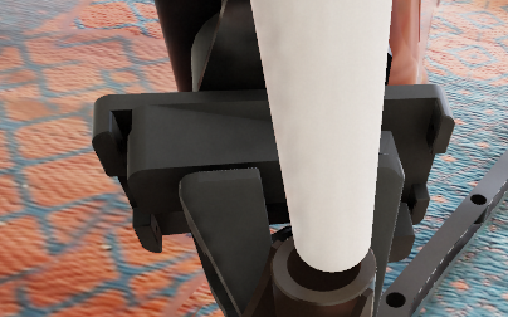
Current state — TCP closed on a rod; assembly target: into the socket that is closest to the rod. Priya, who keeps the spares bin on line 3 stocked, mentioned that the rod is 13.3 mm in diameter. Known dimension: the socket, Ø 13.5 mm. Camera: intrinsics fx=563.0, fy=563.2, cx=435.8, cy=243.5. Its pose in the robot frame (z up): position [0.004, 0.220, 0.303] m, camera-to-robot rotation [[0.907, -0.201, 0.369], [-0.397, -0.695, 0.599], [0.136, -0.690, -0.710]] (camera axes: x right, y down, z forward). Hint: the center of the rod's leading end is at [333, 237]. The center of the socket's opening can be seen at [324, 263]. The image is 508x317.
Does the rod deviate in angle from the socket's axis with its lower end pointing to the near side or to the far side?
Far side
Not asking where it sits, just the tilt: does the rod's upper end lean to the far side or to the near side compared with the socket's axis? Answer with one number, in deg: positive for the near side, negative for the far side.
17
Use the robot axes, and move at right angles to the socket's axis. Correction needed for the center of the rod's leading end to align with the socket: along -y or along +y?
+y
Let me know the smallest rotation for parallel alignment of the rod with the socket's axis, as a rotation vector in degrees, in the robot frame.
[-16, 6, 0]
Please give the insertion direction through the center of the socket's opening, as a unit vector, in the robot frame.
[0.00, 0.00, -1.00]
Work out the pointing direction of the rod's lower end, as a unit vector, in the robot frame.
[0.11, 0.28, -0.95]
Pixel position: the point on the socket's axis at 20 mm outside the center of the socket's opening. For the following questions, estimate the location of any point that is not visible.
[323, 180]
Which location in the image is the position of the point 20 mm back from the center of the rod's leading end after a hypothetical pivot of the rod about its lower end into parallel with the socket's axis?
[333, 145]
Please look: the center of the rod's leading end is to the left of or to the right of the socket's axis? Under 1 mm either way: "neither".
Right
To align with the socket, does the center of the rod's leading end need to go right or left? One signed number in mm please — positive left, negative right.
1.5
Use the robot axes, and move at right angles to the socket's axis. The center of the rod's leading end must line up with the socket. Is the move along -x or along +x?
-x
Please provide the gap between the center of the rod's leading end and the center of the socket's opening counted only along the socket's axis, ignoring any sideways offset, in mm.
7.4
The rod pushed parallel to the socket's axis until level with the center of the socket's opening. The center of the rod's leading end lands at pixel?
[332, 264]
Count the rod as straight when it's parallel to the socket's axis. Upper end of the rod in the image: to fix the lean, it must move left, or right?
right
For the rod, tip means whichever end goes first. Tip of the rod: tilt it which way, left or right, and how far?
2° to the left
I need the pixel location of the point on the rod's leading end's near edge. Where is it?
[333, 272]
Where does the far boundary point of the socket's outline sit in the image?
[324, 237]
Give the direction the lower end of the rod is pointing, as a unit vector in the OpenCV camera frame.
[-0.14, 0.44, 0.89]
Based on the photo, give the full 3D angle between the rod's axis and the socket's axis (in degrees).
17
